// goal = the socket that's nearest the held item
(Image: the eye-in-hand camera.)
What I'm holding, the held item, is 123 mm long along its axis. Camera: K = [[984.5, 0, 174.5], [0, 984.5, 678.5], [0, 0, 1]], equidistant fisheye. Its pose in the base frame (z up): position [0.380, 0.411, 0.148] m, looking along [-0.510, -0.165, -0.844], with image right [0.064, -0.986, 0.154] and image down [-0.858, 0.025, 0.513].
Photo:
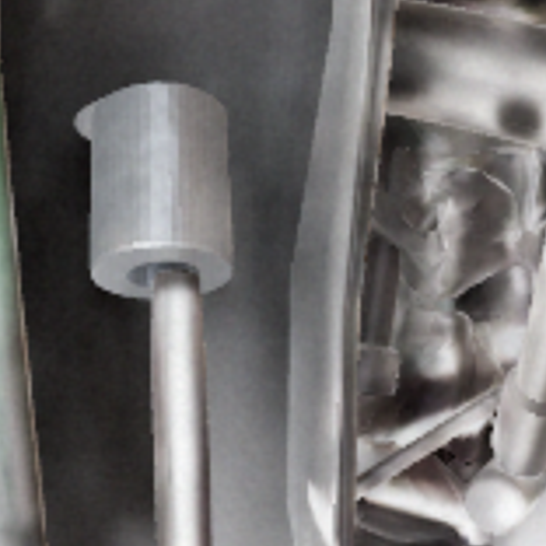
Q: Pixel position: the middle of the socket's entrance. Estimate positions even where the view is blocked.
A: x=162, y=274

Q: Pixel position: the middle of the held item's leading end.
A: x=176, y=272

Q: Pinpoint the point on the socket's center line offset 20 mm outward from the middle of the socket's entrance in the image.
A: x=165, y=452

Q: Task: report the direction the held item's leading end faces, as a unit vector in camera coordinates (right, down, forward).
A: [-0.03, -0.99, -0.15]

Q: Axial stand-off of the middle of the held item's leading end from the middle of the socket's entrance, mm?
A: 0.6 mm

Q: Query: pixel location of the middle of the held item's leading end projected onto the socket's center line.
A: x=162, y=279

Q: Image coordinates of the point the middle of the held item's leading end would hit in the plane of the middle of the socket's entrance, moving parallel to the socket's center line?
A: x=175, y=267

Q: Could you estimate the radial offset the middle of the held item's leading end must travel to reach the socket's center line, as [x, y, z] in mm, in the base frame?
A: [-1.0, 1.2, -1.8]

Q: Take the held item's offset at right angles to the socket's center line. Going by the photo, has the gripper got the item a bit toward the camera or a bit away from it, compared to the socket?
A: A bit toward the camera, 1.8 mm.

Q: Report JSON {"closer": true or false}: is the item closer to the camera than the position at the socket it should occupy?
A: {"closer": true}

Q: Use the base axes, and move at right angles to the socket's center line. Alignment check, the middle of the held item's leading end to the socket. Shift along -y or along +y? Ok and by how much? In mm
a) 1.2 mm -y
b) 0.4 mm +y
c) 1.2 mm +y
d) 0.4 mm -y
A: c

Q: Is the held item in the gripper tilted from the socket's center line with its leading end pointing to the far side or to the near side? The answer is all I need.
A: Near side

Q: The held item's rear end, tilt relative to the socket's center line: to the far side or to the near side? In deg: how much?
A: 8° to the far side
